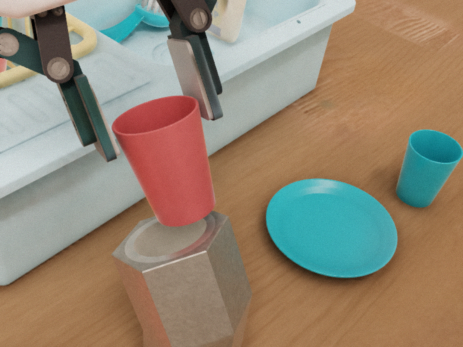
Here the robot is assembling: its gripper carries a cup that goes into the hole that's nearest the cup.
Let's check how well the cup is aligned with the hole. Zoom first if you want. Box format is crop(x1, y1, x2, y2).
crop(100, 127, 320, 347)
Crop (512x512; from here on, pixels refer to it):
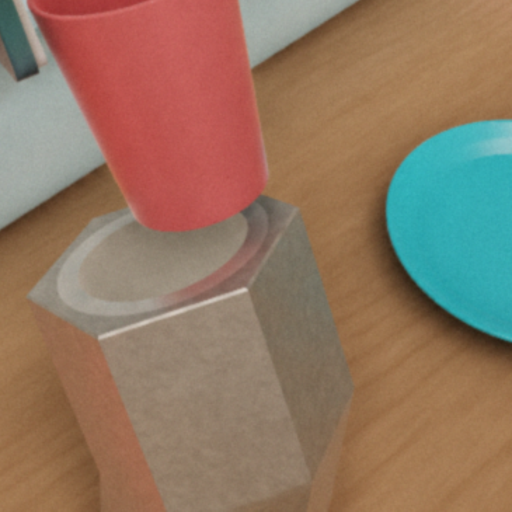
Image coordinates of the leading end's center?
[200, 190]
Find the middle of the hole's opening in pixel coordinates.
[162, 249]
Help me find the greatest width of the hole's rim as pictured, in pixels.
178 px
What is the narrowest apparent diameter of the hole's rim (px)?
81 px
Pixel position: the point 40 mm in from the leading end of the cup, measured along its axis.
[146, 28]
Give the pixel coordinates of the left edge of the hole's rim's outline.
[78, 280]
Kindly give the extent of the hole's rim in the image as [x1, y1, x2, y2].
[77, 203, 247, 302]
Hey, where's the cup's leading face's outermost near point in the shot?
[214, 225]
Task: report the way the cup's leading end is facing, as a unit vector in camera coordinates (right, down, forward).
[0.23, 0.85, 0.47]
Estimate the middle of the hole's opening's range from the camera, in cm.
27.3 cm
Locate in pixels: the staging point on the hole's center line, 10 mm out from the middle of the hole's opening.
[148, 210]
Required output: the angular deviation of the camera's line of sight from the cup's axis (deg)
60.0 deg
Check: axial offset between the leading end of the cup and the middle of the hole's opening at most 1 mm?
no
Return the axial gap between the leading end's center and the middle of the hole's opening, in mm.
6.8 mm
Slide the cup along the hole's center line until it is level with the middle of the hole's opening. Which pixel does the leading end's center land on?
[209, 216]
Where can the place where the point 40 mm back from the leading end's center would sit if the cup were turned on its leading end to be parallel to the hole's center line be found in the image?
[143, 23]
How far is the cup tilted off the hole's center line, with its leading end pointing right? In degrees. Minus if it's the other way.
-0.4
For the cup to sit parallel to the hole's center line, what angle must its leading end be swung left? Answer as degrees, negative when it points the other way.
-0.4
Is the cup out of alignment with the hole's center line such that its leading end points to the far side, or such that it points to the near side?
far side
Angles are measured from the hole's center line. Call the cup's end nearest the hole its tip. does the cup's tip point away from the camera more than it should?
yes
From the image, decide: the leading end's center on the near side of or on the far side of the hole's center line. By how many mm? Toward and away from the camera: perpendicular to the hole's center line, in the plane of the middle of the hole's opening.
far side, 7.4 mm
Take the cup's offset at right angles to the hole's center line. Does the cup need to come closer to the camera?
Yes.
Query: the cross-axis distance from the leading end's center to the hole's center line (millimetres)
14.0 mm
